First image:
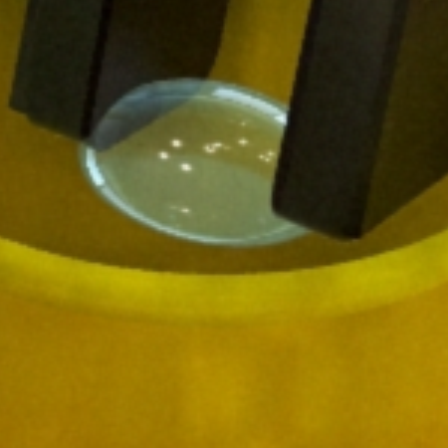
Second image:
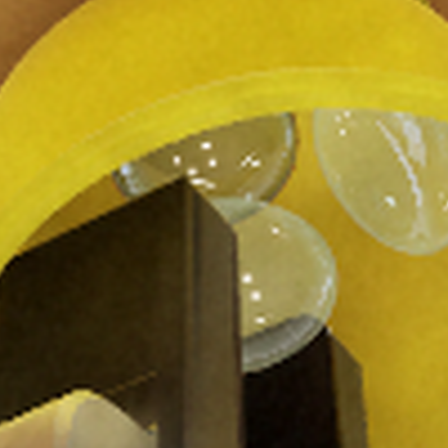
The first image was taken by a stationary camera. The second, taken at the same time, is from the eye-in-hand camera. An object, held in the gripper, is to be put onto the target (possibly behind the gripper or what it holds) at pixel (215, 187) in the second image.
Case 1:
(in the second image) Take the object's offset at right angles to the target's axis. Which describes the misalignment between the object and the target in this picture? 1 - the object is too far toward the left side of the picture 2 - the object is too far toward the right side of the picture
1
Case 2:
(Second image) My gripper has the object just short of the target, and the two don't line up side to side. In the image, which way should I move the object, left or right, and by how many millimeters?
Right, 1 mm
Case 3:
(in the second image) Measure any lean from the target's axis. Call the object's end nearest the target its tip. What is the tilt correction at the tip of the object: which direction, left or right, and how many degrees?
Left, 8°
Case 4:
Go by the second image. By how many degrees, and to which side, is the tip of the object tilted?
8° to the right
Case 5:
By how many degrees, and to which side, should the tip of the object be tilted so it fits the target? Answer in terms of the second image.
8° to the left
